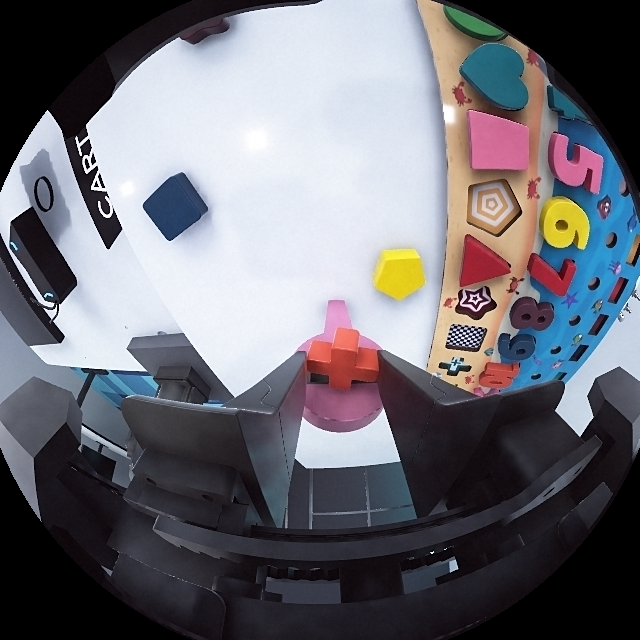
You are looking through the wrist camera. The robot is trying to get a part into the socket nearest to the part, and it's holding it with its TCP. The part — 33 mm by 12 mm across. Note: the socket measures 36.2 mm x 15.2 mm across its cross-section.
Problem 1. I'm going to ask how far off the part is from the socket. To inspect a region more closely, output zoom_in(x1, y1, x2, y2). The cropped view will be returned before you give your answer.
zoom_in(260, 300, 420, 460)
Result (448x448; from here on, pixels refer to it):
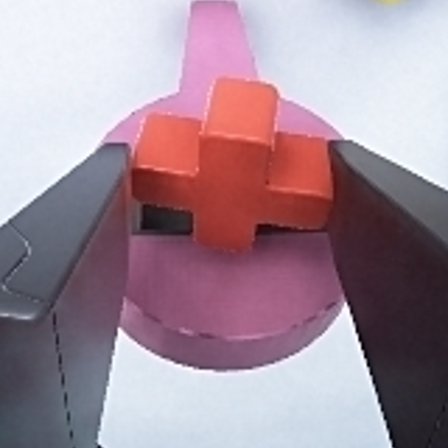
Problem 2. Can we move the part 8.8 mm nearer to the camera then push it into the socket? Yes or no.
No. That move goes the wrong way. Turn the part 12° anticlockwise, as seen from its tail end. Move the part 8.8 mm further from the camera. Then push it straight in.
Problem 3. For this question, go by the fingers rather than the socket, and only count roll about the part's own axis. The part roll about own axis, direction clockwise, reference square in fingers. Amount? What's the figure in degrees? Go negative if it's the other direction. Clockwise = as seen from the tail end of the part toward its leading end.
12
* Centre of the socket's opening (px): (229, 196)
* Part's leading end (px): (225, 222)
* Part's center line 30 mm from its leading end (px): (240, 119)
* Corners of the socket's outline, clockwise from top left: (139, 166), (313, 164), (323, 226), (137, 230)
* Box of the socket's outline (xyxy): [137, 164, 323, 230]
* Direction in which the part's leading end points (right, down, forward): [-0.01, 0.71, 0.70]
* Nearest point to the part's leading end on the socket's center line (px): (231, 184)
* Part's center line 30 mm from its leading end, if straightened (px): (239, 119)
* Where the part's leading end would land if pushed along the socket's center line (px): (223, 234)
